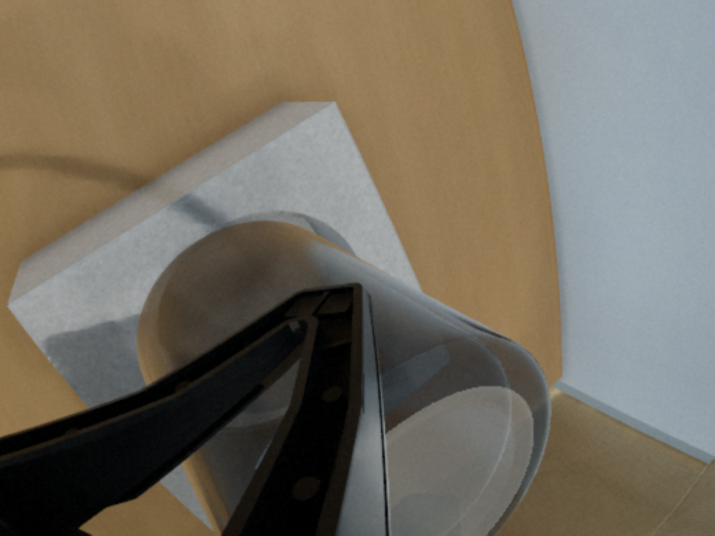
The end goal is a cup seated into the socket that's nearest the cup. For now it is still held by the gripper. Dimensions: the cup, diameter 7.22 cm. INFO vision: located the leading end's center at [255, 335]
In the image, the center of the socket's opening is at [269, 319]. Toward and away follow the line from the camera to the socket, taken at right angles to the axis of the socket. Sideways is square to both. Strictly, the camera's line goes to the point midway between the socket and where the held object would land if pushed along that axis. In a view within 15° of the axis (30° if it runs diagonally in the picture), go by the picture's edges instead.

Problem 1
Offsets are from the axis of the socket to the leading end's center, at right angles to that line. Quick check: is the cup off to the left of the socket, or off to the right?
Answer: It's off to the left.

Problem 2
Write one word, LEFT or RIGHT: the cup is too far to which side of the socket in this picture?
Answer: LEFT

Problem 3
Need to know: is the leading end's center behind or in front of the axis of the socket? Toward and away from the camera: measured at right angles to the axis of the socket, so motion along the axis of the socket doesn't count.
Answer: In front

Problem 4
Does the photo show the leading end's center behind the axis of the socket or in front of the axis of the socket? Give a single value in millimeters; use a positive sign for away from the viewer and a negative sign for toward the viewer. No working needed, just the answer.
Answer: -8.7
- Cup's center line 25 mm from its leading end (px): [289, 372]
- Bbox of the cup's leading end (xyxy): [136, 220, 357, 432]
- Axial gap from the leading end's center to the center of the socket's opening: 15.9 mm
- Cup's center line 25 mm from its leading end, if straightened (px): [287, 372]
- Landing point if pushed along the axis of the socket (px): [239, 316]
